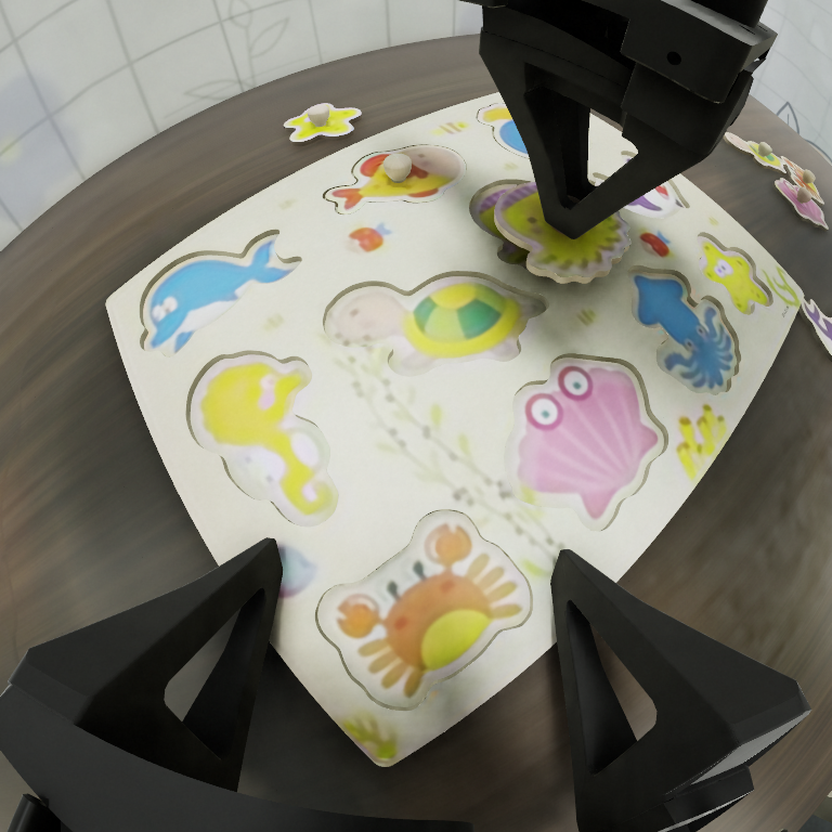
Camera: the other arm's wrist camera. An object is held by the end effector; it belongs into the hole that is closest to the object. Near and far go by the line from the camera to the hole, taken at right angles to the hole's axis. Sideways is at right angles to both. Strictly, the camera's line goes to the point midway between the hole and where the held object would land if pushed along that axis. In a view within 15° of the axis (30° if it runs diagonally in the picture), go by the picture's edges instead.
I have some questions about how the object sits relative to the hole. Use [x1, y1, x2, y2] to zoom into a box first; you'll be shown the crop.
[340, 120, 690, 470]
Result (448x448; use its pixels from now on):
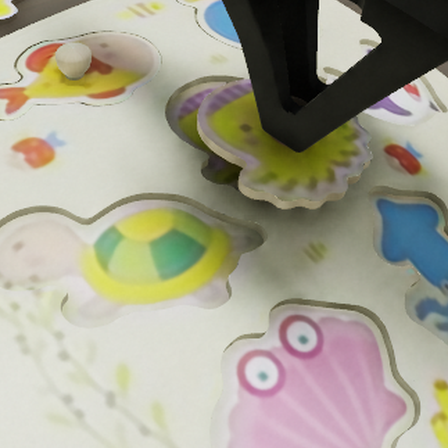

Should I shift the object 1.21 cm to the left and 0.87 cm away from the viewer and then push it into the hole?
No. Swing the object's tail end 4° to the right, pivoting on its lower end. Then make that move, and push it straight in.

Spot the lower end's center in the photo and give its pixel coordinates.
(286, 140)

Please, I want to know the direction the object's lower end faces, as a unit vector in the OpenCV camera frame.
[0.08, 0.37, 0.92]

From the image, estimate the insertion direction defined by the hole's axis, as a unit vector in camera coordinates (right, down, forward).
[0.01, 0.34, 0.94]

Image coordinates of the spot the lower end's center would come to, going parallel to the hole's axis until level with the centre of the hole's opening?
(280, 156)

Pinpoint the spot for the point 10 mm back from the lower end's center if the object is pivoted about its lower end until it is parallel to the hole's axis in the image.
(294, 118)

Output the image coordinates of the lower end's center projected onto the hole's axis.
(257, 112)

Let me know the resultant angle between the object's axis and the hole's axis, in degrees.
4
